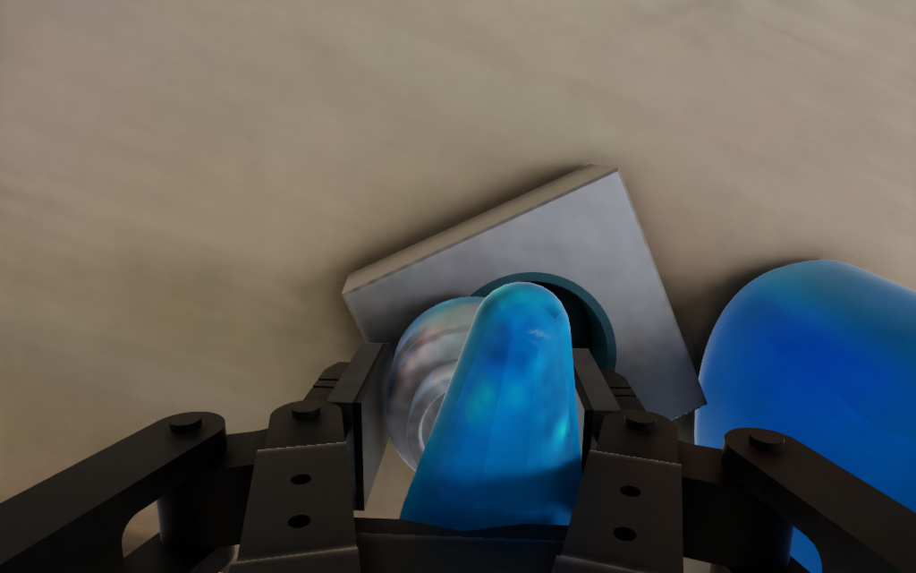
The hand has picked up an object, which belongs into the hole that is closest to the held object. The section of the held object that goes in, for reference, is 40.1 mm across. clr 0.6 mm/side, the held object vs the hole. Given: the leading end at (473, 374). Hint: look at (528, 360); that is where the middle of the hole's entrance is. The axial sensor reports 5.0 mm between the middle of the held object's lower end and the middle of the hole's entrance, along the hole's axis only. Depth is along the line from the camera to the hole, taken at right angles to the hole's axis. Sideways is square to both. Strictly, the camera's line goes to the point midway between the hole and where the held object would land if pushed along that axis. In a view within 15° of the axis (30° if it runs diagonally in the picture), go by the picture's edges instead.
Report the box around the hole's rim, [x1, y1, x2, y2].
[447, 281, 607, 435]
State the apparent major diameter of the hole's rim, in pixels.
162 px
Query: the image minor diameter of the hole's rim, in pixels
151 px
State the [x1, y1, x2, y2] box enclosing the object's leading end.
[393, 296, 555, 448]
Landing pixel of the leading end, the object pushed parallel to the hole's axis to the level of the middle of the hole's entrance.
(471, 367)
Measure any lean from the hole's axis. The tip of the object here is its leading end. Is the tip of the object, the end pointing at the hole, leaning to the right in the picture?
Yes
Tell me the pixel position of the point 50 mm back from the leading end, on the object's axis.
(468, 484)
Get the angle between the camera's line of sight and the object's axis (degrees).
22 degrees
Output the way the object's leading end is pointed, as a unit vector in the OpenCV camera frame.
[0.04, -0.24, 0.97]
